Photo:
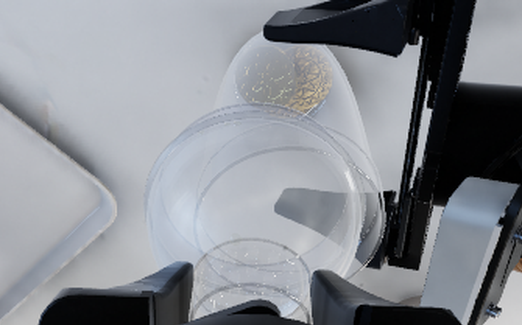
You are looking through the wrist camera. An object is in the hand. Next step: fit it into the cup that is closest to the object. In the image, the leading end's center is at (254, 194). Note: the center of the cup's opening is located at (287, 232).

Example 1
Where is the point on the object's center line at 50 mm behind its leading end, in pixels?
(251, 276)
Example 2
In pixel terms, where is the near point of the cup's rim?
(289, 150)
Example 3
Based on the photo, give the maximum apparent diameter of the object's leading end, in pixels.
193 px
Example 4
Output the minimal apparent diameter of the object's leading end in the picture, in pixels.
164 px
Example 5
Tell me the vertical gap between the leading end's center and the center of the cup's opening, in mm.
2 mm
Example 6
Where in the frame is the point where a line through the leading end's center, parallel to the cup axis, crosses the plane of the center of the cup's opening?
(254, 191)
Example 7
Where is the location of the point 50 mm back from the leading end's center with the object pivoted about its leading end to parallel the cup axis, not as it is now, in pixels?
(251, 278)
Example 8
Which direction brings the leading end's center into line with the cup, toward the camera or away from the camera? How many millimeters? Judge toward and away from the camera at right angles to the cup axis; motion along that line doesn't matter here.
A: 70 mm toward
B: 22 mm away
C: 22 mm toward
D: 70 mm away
B
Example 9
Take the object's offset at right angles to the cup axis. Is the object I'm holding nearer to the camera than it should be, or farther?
It's nearer than it should be.
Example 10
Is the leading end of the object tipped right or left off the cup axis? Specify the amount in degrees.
0°
